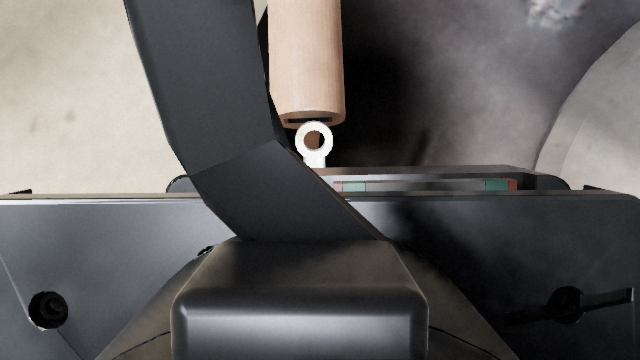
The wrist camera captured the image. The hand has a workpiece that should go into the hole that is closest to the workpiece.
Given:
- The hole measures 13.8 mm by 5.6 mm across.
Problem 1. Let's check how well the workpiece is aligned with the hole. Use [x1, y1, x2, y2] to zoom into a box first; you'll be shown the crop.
[260, 70, 360, 170]
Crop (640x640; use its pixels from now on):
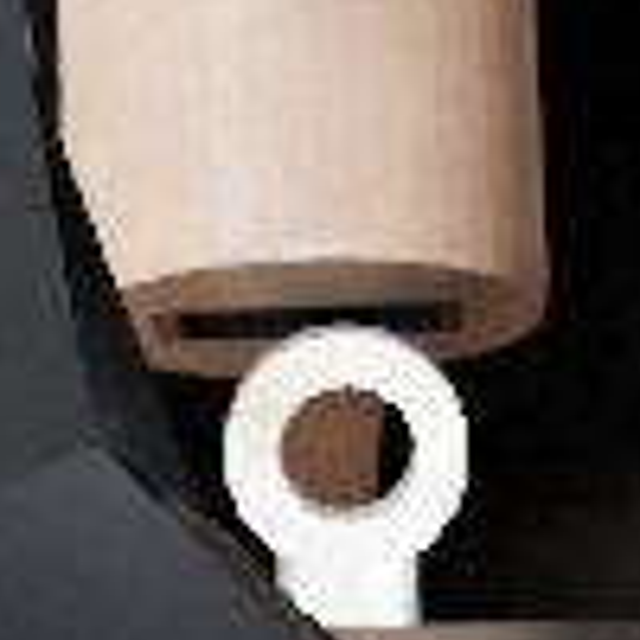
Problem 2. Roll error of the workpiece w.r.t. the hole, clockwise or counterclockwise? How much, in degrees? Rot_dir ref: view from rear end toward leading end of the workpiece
2.1 degrees clockwise
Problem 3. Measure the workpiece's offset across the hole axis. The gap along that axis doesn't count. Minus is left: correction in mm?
-2 mm
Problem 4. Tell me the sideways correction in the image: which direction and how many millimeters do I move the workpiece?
Left, 2 mm
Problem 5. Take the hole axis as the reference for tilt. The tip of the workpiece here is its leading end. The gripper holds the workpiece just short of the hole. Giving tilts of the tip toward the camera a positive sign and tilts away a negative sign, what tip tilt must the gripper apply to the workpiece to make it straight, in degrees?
-21.4°
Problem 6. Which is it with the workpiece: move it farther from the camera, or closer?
Move it farther from the camera, 5 mm.
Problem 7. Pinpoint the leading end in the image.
(344, 327)
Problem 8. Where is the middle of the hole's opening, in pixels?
(308, 322)
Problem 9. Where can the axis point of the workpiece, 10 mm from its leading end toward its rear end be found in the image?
(347, 521)
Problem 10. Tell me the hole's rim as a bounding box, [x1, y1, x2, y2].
[172, 303, 440, 340]
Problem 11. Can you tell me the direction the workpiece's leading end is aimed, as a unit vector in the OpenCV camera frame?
[-0.02, -0.97, -0.24]
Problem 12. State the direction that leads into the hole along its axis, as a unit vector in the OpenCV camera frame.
[-0.04, -0.99, 0.13]
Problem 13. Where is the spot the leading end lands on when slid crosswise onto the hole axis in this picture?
(309, 353)
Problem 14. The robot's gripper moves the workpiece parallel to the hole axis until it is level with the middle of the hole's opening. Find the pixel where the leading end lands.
(343, 295)
